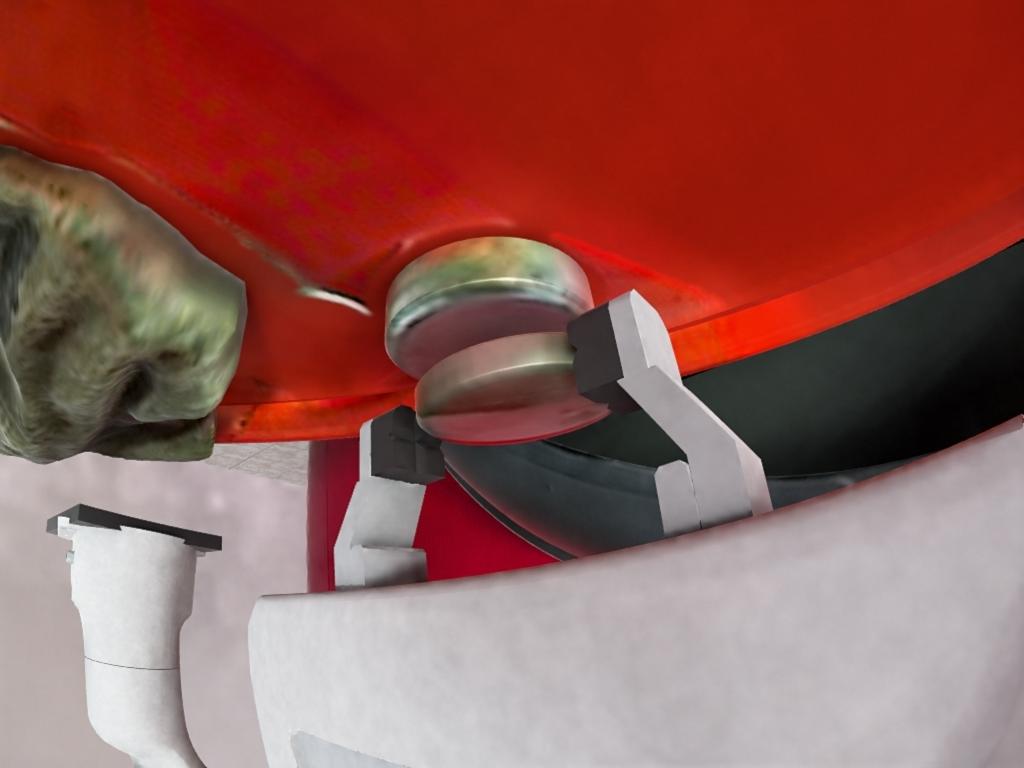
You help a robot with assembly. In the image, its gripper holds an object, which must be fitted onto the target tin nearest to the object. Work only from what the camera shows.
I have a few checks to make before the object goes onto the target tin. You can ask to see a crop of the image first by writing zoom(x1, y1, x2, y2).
zoom(290, 150, 780, 640)
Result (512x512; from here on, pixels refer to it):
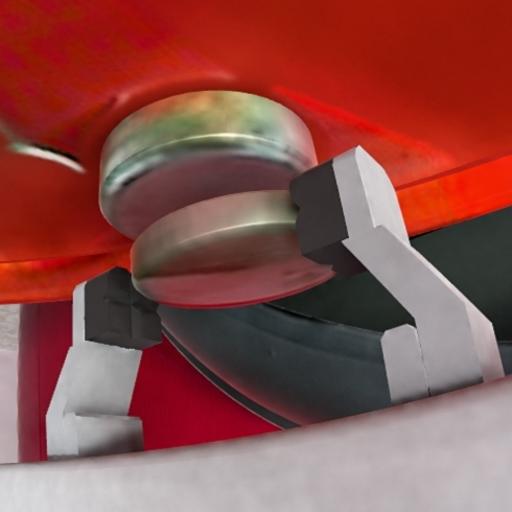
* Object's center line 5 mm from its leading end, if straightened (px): x=243, y=262
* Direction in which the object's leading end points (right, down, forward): [-0.15, -0.91, 0.38]
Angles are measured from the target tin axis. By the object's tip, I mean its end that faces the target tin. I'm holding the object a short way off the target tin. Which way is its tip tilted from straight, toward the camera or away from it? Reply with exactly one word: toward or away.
toward
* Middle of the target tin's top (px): x=211, y=205
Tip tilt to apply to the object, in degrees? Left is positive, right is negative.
-3°
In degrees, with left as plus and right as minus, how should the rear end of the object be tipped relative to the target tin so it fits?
+3°
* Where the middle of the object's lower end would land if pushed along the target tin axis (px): x=236, y=202
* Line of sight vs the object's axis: 68°
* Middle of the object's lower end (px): x=241, y=243
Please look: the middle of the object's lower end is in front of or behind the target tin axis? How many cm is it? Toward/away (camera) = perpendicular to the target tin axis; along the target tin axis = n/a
0.0 cm
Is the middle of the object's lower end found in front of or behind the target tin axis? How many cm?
0.0 cm
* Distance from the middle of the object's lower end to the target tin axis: 0.6 cm
